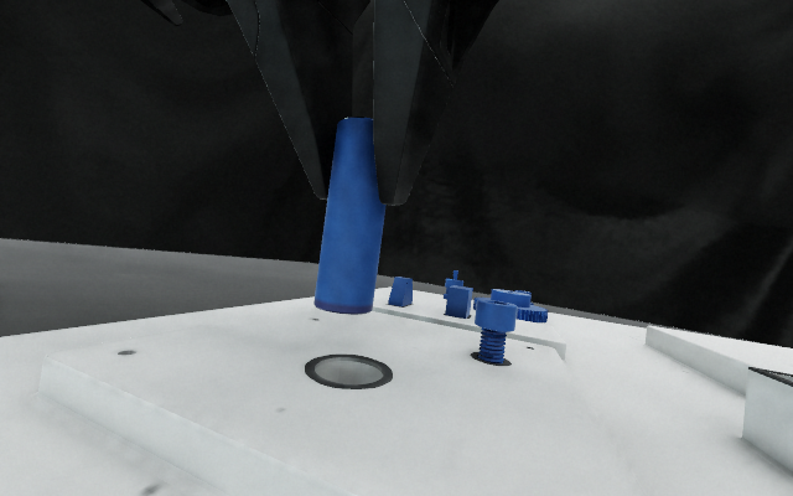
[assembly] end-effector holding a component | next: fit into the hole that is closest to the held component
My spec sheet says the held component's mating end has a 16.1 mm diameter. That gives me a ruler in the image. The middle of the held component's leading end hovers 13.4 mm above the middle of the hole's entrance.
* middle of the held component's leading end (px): (343, 308)
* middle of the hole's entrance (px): (349, 369)
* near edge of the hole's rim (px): (348, 384)
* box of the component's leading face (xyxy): [313, 302, 372, 315]
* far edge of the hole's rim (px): (350, 357)
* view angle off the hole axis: 69.2°
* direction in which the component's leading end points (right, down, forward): [-0.13, 0.99, -0.02]
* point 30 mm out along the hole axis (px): (365, 249)
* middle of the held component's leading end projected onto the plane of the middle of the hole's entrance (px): (336, 357)
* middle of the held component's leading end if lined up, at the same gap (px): (356, 315)
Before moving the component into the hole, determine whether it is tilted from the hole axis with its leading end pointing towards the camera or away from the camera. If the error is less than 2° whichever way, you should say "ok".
ok
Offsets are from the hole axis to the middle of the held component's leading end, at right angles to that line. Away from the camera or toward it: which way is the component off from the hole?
away
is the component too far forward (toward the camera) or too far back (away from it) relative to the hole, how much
too far back, 8.1 mm
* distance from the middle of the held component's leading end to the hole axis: 0.0089 m
